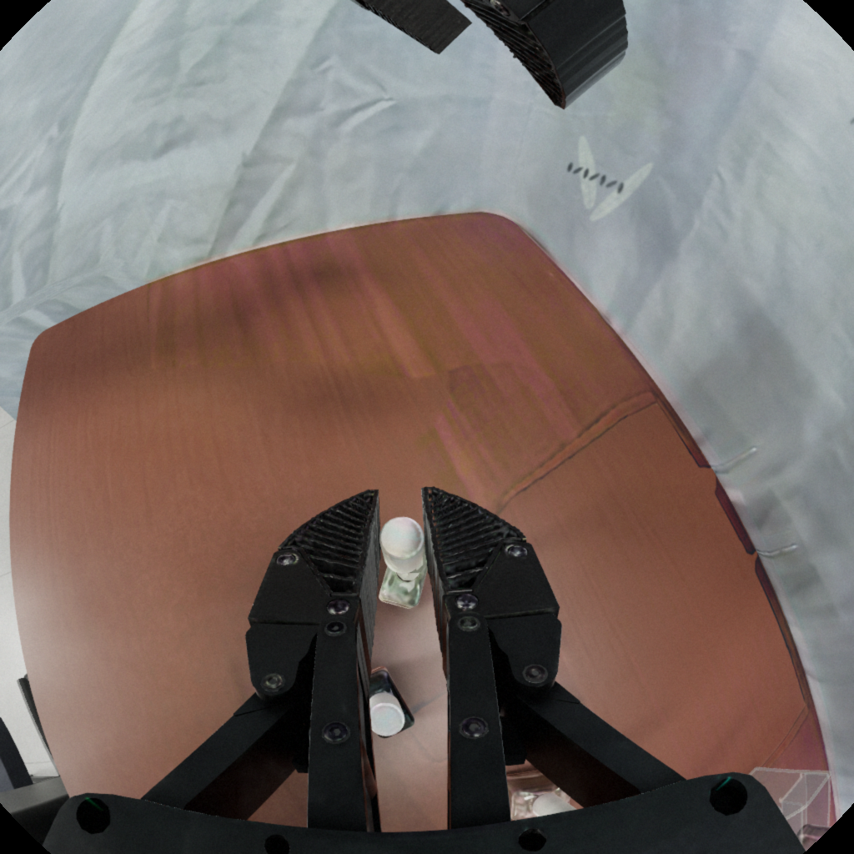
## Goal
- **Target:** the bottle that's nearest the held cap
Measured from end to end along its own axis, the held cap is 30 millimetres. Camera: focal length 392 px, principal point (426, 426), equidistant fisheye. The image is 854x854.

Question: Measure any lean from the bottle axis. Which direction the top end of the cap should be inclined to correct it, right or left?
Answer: It should be inclined to the right.
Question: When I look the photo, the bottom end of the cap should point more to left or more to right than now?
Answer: left
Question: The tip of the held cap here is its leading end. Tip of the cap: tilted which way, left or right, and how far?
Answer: 6° to the right
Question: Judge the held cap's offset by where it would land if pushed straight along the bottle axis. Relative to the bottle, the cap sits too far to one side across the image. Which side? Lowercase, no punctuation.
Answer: left
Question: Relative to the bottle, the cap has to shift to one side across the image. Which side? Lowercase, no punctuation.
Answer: right
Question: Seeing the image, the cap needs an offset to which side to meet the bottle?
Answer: The right
